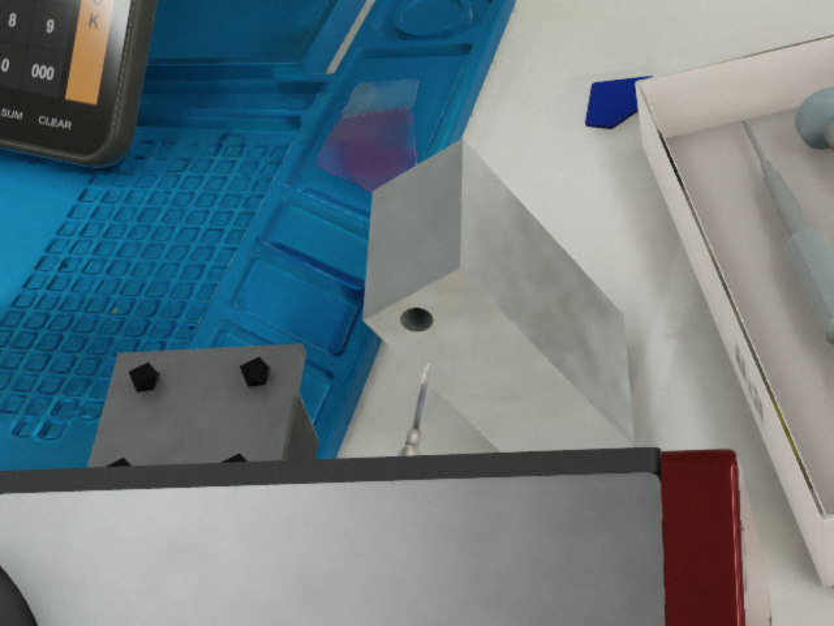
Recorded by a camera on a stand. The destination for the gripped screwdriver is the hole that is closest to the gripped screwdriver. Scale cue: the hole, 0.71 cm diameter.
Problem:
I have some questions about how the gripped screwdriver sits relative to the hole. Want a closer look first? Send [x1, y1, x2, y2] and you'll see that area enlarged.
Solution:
[320, 270, 530, 480]
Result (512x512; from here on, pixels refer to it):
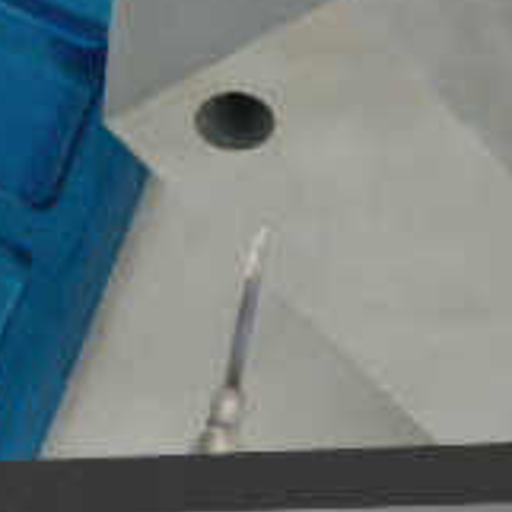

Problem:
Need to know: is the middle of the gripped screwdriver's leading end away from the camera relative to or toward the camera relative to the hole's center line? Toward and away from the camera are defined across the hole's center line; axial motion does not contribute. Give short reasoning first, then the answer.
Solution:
Leading end at (263, 230), hole at (234, 121)
Gap along the axis ≈ 10.4 mm
Pushed straight in, it lands at (265, 149)
Its miss has a component of 26.1 px away from the camera
Scale that way ≈ 8.13 px/mm
Offset = 26.1 / 8.13 = 3.2 mm
Answer: away

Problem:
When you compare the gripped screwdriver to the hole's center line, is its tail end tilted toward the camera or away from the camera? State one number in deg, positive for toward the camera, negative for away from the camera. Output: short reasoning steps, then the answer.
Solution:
Leading end at (263, 230)
20 mm back along its center line: (230, 394)
If it were straight, that would be at (256, 396)
The difference has a component of 0.2 px toward the camera
At about 8.11 px/mm, that's 0.2 / 8.11 = 0.0 mm
Its tail end leans asin(0.0 / 20) = 0° that way
Answer: 0

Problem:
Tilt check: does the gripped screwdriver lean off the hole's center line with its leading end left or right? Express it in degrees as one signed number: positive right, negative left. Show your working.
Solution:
Leading end at (263, 230)
20 mm back along its center line: (230, 394)
If it were straight, that would be at (256, 396)
The difference has a component of 26.6 px left
At about 11.83 px/mm, that's 26.6 / 11.83 = 2.2 mm
Its tail end leans asin(2.2 / 20) = 6° that way, so its leading end points right
Answer: 6

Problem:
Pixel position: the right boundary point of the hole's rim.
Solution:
(275, 123)

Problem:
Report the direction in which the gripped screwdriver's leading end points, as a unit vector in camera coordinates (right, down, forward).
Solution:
[0.14, -0.67, 0.73]

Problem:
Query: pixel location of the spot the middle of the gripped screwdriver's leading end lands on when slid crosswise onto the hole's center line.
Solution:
(231, 203)
